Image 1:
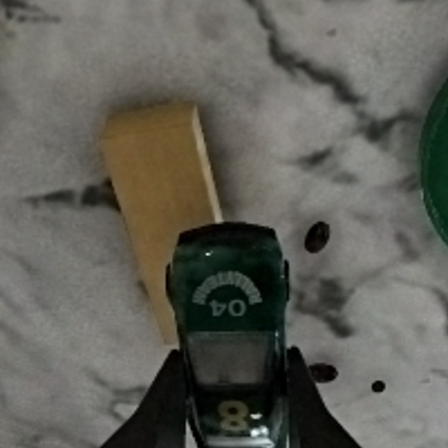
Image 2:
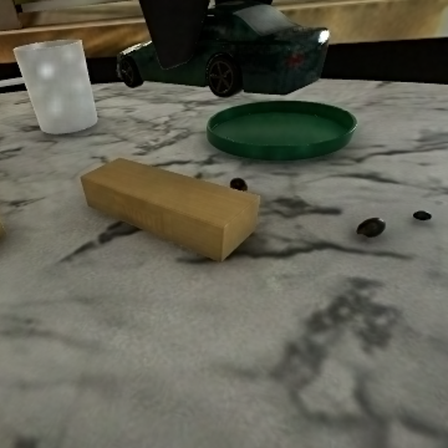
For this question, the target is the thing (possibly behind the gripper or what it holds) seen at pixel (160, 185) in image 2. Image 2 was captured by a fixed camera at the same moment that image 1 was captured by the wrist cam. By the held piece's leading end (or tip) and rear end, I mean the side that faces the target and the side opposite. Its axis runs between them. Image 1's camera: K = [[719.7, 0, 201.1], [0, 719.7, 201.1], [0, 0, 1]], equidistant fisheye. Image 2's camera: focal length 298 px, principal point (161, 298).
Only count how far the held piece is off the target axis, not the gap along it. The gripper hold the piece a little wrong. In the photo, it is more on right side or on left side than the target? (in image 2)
Right side
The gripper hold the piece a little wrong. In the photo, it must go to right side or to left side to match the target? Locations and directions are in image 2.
Left side
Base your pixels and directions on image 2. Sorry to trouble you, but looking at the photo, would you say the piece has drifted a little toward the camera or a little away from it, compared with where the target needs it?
away
